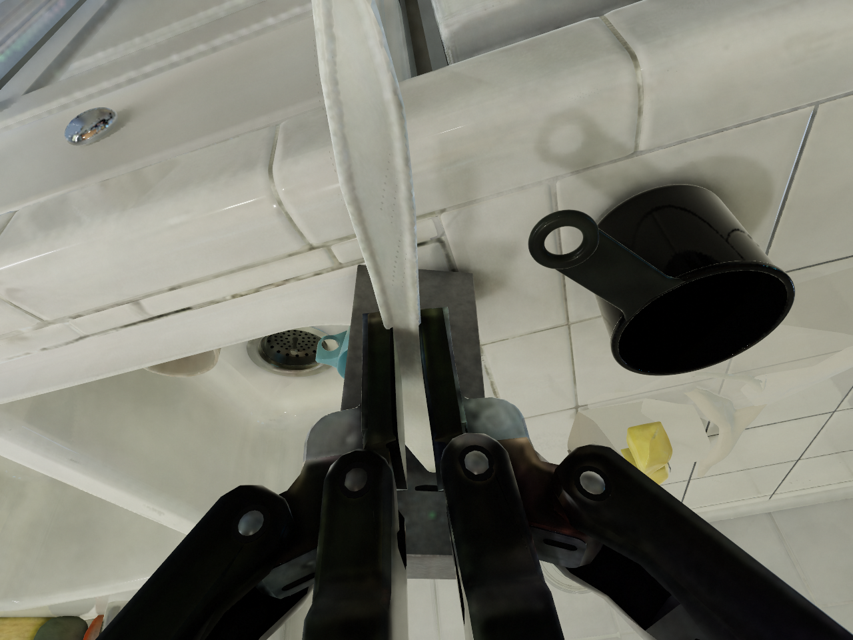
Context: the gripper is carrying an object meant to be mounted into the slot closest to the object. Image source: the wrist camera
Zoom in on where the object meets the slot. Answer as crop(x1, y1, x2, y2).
crop(390, 410, 490, 510)
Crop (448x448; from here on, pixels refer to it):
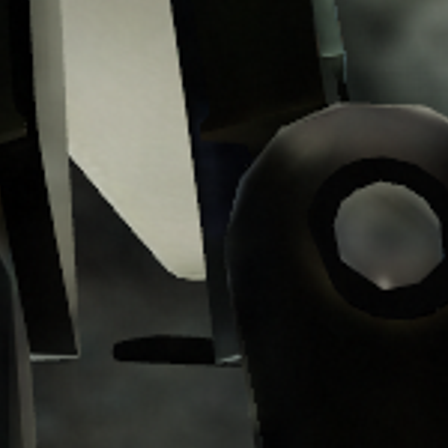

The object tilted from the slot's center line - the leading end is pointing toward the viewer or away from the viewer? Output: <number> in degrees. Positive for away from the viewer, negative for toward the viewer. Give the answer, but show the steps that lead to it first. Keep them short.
Leading end at (201, 277)
30 mm back along its center line: (173, 115)
If it were straight, that would be at (252, 108)
The difference has a component of 26.9 px toward the viewer
At about 12.28 px/mm, that's 26.9 / 12.28 = 2.2 mm
Its back end leans asin(2.2 / 30) = 4° that way, so its leading end points away from the viewer
Final answer: 4

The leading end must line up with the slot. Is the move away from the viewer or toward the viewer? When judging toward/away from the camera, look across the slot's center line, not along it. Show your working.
Leading end at (201, 277), slot at (179, 350)
Gap along the axis ≈ 2.9 mm
Pushed straight in, it lands at (197, 291)
Its miss has a component of 61.4 px away from the viewer
Scale that way ≈ 11.46 px/mm
Offset = 61.4 / 11.46 = 5.4 mm
Final answer: Toward

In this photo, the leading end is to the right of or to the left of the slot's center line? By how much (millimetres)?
0.0 mm

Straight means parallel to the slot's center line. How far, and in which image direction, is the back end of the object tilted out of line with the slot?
10° to the left

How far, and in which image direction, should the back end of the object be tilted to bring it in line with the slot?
10° to the right

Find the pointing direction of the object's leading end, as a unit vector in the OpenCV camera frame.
[0.08, 0.63, 0.77]

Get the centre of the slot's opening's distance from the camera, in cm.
19.6 cm
